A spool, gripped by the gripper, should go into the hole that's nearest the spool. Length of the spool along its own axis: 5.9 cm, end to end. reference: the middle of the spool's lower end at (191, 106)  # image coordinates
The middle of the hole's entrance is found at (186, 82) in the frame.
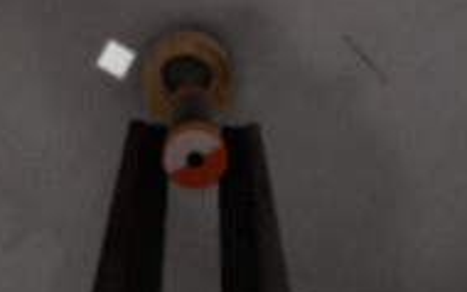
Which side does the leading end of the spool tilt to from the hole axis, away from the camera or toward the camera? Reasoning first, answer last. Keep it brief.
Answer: Leading end at (191, 106)
50 mm back along its center line: (194, 148)
If it were straight, that would be at (189, 164)
The difference has a component of 15.9 px toward the camera
At about 3.18 px/mm, that's 15.9 / 3.18 = 5.0 mm
Its tail end leans asin(5.0 / 50) = 6° that way, so its leading end points away from the camera
So: away

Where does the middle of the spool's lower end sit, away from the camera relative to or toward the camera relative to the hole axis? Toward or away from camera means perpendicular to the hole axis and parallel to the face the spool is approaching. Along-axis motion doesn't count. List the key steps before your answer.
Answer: Leading end at (191, 106), hole at (186, 82)
Gap along the axis ≈ 26.6 mm
Pushed straight in, it lands at (191, 87)
Its miss has a component of 4.0 px away from the camera
Scale that way ≈ 2.01 px/mm
Offset = 4.0 / 2.01 = 2.0 mm
So: away

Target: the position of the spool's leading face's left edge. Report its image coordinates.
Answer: (169, 105)

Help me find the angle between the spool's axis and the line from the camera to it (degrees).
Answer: 14 degrees
